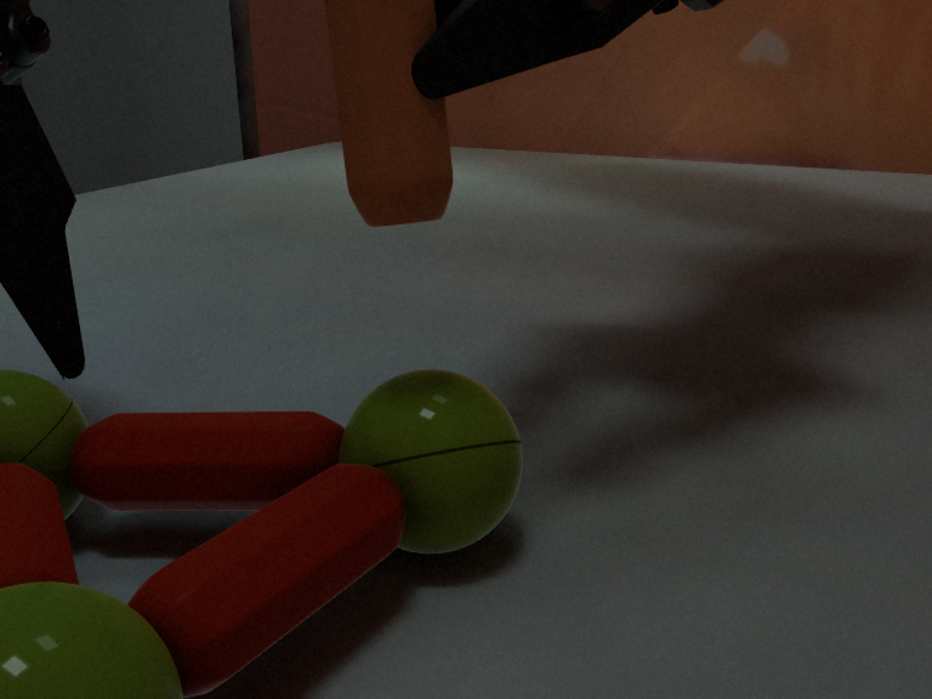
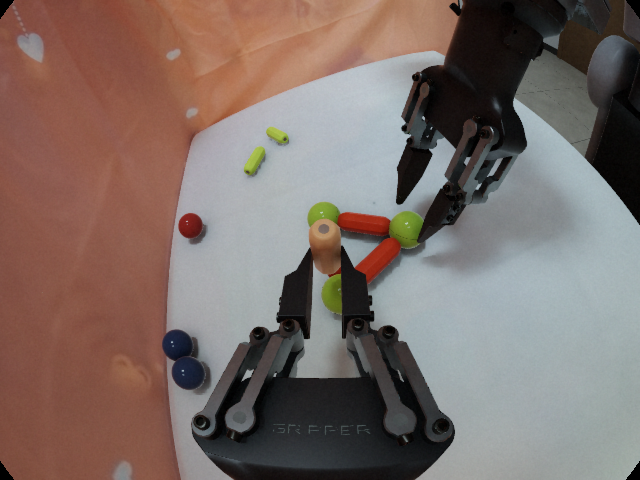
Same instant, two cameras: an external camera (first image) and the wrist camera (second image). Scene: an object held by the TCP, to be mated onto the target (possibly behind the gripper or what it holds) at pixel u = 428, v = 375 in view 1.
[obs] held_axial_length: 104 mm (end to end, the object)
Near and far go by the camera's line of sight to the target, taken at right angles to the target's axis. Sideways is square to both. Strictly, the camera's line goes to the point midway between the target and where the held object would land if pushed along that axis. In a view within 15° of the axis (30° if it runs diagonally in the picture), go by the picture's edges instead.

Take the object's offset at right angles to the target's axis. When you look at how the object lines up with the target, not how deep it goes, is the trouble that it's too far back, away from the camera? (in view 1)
No
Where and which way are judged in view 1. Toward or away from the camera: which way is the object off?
Toward the camera
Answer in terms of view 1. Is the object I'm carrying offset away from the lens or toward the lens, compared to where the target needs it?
It's offset toward the lens.
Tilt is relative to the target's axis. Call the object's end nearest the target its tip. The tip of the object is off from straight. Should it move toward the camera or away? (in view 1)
away
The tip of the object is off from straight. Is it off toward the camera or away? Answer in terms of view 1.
toward
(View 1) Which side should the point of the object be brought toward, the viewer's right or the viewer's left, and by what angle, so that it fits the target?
The viewer's left, 5°
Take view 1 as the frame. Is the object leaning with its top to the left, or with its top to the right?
Top to the left
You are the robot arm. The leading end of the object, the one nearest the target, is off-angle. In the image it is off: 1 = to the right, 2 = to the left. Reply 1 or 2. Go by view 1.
1
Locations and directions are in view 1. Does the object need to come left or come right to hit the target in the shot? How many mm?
Right, 1.0 mm
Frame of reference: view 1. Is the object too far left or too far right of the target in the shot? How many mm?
Left, 1.0 mm
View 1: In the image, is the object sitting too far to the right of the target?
No
